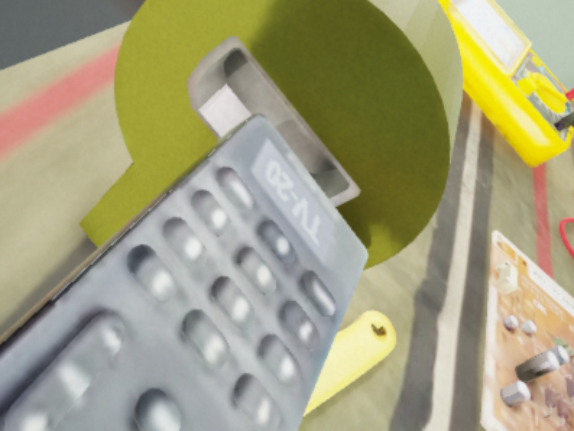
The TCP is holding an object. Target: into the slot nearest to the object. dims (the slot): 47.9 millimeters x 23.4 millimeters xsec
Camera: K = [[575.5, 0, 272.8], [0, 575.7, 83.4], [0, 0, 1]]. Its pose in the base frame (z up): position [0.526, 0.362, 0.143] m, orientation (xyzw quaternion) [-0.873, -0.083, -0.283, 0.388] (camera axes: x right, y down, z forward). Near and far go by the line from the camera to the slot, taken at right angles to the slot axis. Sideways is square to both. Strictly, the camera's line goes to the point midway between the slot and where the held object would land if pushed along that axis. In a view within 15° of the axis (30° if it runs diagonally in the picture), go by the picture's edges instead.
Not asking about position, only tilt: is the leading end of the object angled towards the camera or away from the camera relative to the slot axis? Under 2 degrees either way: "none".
none
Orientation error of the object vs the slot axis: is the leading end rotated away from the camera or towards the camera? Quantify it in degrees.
1 degree away
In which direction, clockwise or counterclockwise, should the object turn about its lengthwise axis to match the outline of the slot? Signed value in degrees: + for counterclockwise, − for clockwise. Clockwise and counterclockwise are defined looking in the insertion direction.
0
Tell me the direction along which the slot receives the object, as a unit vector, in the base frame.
[0.51, 0.86, 0.00]
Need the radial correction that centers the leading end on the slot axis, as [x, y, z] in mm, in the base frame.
[-11.1, 6.5, -4.3]
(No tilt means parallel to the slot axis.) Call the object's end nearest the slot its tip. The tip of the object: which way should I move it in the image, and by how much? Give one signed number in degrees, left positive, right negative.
3°
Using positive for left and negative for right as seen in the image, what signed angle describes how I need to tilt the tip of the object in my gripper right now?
3°
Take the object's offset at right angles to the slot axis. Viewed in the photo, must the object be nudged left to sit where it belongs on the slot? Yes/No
Yes
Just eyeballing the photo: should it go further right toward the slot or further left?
It should go further left.
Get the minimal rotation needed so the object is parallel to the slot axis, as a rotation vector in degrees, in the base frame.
[1, 0, 3]
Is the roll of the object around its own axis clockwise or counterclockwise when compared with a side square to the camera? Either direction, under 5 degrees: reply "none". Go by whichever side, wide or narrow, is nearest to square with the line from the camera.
Clockwise
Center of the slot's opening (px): (264, 136)
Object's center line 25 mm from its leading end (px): (242, 262)
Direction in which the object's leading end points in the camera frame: [0.39, -0.36, 0.85]
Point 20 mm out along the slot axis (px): (234, 177)
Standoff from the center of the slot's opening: 17.6 mm
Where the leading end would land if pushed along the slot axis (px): (310, 159)
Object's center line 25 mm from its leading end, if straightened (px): (246, 267)
